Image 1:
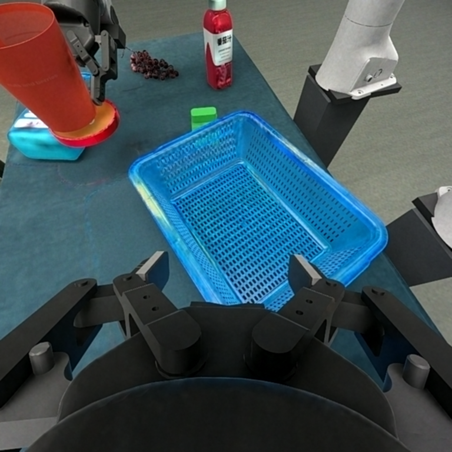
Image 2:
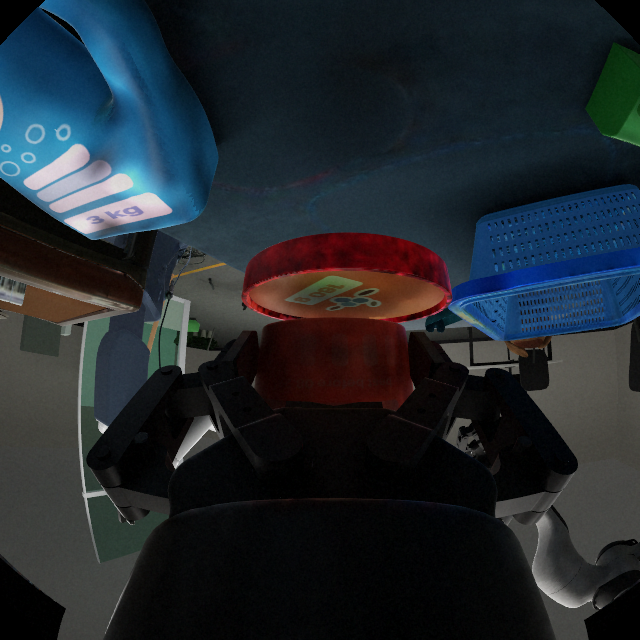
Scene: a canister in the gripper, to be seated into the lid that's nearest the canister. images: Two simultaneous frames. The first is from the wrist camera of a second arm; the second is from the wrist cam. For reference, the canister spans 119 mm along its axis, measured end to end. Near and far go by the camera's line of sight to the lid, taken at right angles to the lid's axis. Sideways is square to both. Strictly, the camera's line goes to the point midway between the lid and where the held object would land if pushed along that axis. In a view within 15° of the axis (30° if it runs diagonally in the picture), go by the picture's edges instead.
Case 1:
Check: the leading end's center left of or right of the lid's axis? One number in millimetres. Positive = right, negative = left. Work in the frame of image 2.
-7.3

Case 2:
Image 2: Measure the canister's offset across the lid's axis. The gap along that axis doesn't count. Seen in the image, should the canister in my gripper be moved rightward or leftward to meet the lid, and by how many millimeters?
Rightward, 7.3 mm

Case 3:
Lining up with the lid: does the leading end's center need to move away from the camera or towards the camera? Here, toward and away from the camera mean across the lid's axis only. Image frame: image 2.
towards

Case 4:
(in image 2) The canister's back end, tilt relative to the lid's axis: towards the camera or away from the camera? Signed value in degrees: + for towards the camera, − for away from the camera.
-2
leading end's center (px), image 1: (72, 115)
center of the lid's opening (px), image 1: (82, 116)
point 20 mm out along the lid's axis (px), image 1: (75, 105)
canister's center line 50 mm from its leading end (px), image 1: (49, 84)
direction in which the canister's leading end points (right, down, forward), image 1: [-0.01, 0.42, 0.91]
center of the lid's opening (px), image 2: (346, 307)
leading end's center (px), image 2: (333, 329)
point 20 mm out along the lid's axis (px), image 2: (346, 343)
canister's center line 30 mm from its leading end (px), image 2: (333, 380)
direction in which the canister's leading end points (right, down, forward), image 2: [0.01, -0.98, 0.17]
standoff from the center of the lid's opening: 10.7 mm
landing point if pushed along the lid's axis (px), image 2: (334, 311)
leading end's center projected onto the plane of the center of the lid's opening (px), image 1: (76, 120)

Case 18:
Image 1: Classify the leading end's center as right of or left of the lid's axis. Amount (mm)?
left, 13.0 mm

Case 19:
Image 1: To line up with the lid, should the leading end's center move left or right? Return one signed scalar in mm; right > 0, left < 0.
13.0
